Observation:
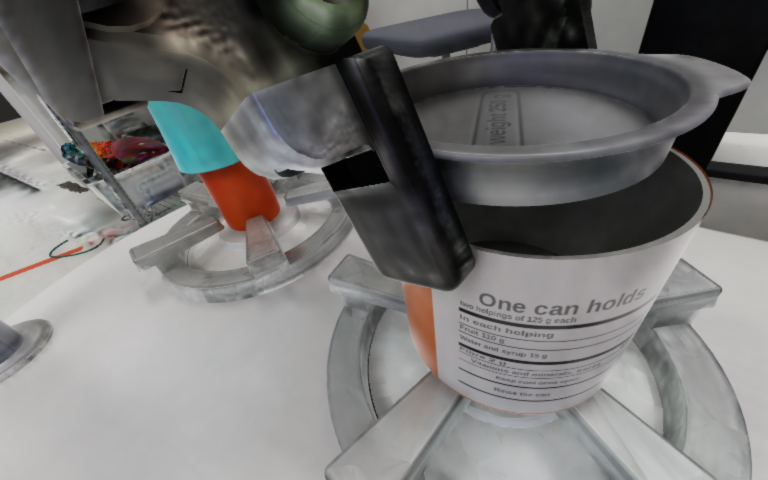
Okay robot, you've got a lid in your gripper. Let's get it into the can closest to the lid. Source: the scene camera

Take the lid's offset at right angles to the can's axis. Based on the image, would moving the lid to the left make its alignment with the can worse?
Yes
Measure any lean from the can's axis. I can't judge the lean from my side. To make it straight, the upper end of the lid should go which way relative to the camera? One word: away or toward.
away
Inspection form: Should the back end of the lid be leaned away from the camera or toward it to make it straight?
The back end should be leaned 2° away from the camera.
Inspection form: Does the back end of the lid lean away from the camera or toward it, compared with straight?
The back end leans 2° toward the camera.
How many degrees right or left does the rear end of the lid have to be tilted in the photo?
2° left.
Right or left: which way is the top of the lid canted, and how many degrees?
Right, 2 degrees
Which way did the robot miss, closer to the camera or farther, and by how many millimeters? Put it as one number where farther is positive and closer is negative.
+1.4 mm
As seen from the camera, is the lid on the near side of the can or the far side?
far
